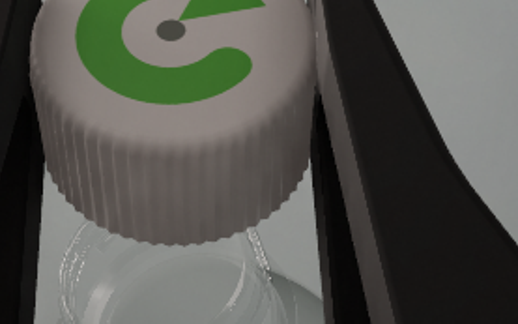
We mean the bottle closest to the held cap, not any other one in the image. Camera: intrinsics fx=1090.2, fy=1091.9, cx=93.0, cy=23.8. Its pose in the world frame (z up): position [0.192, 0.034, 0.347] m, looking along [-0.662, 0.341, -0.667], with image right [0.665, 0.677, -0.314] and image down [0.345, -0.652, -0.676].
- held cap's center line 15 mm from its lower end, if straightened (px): [139, 44]
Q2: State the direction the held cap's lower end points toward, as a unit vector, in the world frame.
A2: [-0.18, -0.15, -0.97]
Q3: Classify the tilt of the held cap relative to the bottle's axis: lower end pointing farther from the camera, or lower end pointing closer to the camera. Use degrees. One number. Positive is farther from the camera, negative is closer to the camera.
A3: 5.7
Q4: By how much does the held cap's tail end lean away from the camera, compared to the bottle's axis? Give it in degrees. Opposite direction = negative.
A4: -5.7
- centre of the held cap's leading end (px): [176, 130]
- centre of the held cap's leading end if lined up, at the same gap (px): [91, 147]
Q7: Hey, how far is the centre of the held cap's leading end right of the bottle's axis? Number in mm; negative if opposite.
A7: 10
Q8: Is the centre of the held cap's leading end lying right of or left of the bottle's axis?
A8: right
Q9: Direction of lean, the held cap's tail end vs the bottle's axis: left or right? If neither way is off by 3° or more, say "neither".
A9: right
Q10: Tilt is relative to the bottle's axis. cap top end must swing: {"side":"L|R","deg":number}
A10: {"side":"L","deg":12.4}
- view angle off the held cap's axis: 38.3°
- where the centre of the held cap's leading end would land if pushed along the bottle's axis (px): [227, 249]
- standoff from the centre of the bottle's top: 26 mm
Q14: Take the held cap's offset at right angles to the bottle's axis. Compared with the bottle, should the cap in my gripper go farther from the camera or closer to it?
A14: It should go farther from the camera.
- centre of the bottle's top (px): [152, 262]
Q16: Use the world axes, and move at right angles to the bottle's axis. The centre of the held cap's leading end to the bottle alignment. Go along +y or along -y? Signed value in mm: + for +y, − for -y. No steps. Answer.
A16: -7
